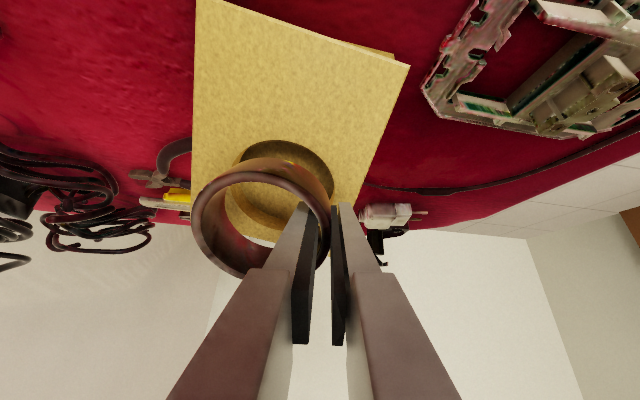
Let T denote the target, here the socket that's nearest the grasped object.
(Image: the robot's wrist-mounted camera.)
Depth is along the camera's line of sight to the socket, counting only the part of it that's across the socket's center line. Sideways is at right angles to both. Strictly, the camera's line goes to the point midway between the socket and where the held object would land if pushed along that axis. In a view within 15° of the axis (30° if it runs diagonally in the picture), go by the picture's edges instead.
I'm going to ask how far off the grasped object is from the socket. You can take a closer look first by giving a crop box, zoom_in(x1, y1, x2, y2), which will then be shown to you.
zoom_in(160, 90, 360, 290)
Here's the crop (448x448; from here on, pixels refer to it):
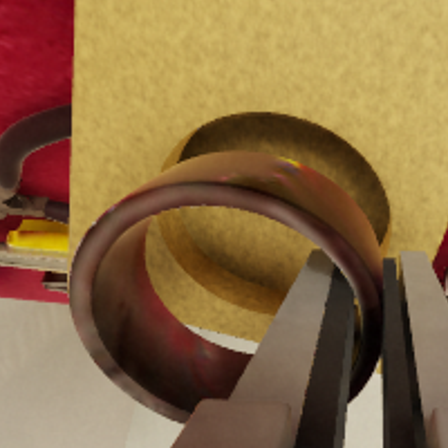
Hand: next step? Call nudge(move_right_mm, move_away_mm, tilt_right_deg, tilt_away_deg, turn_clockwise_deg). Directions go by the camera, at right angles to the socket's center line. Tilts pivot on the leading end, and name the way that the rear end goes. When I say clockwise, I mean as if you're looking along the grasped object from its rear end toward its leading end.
nudge(-0.5, -2.6, 1, 3, 0)
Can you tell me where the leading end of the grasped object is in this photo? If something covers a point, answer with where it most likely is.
(253, 269)
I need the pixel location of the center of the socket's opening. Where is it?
(273, 223)
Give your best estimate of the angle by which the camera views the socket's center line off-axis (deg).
26.4
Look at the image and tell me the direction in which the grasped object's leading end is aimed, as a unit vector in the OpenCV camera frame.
[0.03, -0.40, 0.92]
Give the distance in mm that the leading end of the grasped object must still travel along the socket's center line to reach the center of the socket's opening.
14 mm
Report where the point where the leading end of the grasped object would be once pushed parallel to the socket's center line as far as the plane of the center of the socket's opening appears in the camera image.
(270, 235)
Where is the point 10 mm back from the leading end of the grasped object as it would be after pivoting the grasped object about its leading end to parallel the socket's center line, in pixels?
(238, 301)
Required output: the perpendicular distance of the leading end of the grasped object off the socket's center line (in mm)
3
